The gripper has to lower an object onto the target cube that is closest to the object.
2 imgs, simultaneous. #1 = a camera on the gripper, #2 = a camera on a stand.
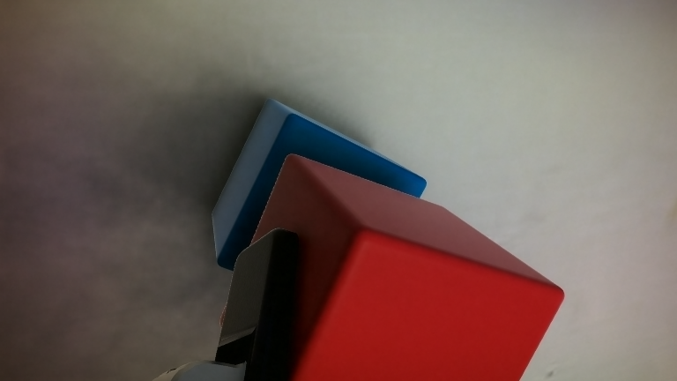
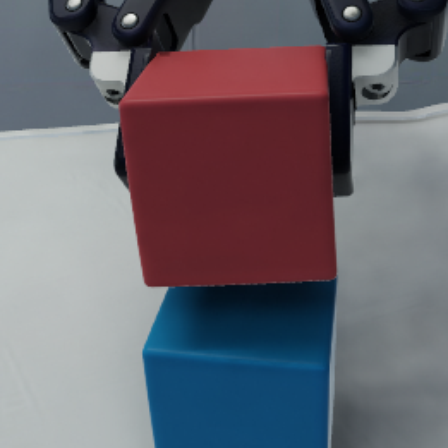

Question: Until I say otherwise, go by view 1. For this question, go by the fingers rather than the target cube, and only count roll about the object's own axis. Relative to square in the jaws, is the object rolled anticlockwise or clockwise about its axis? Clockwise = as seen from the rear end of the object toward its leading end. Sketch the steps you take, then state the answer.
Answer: Across its leading end, its midline runs from (301, 337) to (371, 180)
Square in the fingers, that would run from (295, 336) to (377, 182)
So it's rolled about 5° anticlockwise
Answer: anticlockwise

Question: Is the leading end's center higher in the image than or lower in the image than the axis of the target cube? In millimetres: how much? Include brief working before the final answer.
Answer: Leading end at (335, 261), target cube at (326, 223)
Gap along the axis ≈ 17.3 mm
Pushed straight on, it lands at (320, 239)
Its miss has a component of 15.7 px toward the bottom of the picture
Scale that way ≈ 3.09 px/mm
Offset = 15.7 / 3.09 = 5.1 mm
Answer: lower, 5.1 mm

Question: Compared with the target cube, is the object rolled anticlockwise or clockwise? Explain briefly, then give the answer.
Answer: Across its leading end, its midline runs from (301, 337) to (371, 180)
Matched to the target cube, that would run from (294, 336) to (378, 183)
So it's rolled about 5° anticlockwise
Answer: anticlockwise

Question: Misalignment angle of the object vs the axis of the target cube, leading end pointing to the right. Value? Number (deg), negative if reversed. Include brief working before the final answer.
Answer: Leading end at (335, 261)
30 mm back along its center line: (378, 322)
If it were straight, that would be at (370, 315)
The difference has a component of 8.5 px to the right
At about 4.34 px/mm, that's 8.5 / 4.34 = 2.0 mm
Its rear end leans asin(2.0 / 30) = 4° that way, so its leading end points to the left
Answer: -4

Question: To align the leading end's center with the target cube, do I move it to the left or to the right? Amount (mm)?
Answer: right, 1.9 mm

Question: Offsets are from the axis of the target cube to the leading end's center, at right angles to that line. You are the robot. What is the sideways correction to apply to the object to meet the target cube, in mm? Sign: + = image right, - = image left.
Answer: +1.9 mm

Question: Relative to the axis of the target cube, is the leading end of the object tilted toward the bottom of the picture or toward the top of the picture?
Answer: up

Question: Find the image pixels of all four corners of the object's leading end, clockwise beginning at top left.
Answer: (286, 150), (444, 206), (374, 351), (216, 321)

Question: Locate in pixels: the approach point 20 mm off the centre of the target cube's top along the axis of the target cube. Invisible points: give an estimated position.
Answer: (344, 247)

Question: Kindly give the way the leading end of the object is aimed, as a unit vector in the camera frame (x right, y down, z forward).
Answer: [-0.33, -0.32, 0.89]

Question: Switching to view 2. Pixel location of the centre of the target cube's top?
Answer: (246, 306)

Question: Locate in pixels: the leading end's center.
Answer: (246, 243)

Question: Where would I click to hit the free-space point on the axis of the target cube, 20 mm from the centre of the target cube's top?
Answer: (245, 244)

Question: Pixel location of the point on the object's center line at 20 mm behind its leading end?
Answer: (239, 176)

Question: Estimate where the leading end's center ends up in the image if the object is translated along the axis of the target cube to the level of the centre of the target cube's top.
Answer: (246, 296)

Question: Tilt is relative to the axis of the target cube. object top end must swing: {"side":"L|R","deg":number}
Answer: {"side":"R","deg":5}
